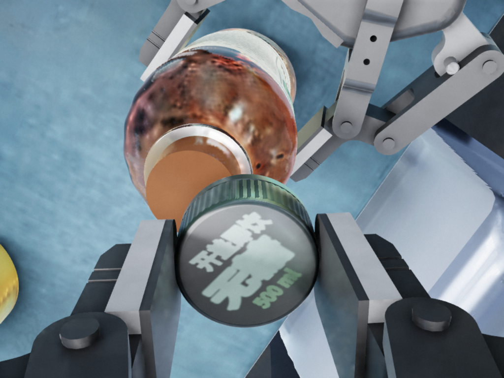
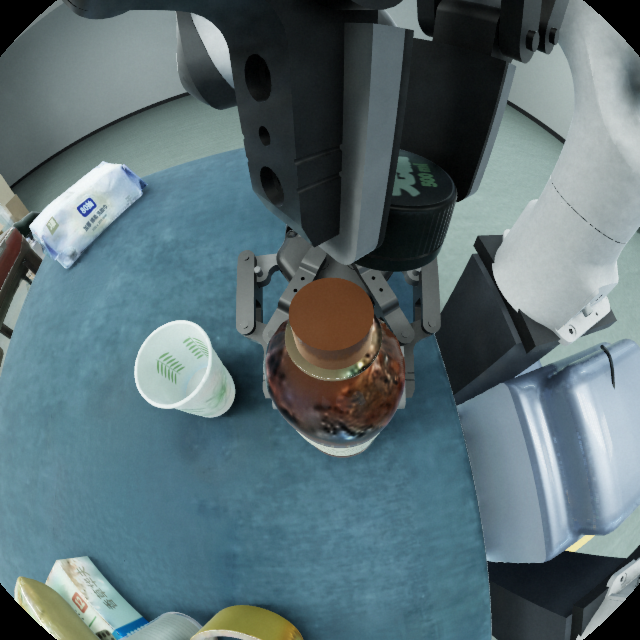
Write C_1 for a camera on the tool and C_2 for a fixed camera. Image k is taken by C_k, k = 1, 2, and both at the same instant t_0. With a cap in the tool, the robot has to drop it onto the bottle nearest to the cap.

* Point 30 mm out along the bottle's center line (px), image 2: (328,234)
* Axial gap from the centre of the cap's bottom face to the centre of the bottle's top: 24.1 mm
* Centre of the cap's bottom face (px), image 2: (381,227)
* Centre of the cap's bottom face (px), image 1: (245,236)
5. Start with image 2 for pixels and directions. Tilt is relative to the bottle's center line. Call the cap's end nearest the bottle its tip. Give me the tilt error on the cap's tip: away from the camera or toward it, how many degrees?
Toward the camera, 3°
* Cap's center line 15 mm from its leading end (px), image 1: (248,266)
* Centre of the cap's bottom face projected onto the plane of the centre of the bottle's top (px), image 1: (247,197)
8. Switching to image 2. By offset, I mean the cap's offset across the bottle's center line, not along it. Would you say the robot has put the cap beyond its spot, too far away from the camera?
Yes
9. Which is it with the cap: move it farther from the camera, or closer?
Move it closer to the camera, 10.4 mm.
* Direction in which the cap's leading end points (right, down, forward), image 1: [-0.05, -0.34, 0.94]
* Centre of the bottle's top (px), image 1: (191,194)
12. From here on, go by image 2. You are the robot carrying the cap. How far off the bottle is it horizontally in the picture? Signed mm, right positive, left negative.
+11.7 mm
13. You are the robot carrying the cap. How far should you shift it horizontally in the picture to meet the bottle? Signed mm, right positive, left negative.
-11.7 mm
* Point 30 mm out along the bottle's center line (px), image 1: (174,243)
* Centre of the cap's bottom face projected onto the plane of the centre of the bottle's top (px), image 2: (372,285)
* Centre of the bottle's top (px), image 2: (331,311)
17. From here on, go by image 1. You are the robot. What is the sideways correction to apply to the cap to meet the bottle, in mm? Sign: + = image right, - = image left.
-15.5 mm
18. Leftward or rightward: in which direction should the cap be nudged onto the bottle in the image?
Leftward
